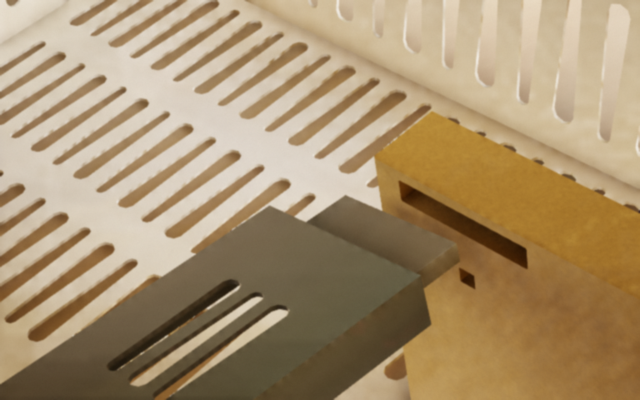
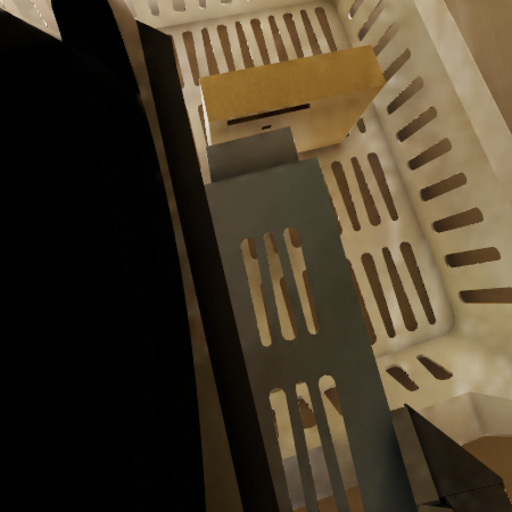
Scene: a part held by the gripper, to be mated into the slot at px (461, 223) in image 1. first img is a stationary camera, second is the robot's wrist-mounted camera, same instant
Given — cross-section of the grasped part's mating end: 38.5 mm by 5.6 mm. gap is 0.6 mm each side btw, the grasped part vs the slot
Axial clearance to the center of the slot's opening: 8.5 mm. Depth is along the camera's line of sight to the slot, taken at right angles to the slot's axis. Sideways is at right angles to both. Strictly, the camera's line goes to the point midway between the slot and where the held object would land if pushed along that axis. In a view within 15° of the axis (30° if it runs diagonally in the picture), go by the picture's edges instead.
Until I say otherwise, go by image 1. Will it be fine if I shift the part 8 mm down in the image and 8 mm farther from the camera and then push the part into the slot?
Not yet. That move goes the wrong way. Tilt the part's tail end 3° down in the image, pivoting on its leading end. Turn it 9° clockwise, as seen from its tail end. Shift the part 8 mm down in the image and 8 mm closer to the camera. Then slide it straight in.
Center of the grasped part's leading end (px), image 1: (400, 227)
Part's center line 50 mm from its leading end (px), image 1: (242, 340)
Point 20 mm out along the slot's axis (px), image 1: (403, 271)
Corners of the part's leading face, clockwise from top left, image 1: (344, 194), (456, 243), (460, 262), (349, 213)
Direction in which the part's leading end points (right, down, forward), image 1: [0.73, -0.49, 0.48]
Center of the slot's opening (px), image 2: (269, 114)
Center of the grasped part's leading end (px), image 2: (248, 138)
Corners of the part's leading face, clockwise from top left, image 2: (205, 146), (290, 125), (290, 130), (207, 150)
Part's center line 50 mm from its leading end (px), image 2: (274, 256)
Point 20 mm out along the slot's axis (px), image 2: (281, 156)
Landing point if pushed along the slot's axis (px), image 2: (244, 120)
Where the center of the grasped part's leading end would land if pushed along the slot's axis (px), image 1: (424, 207)
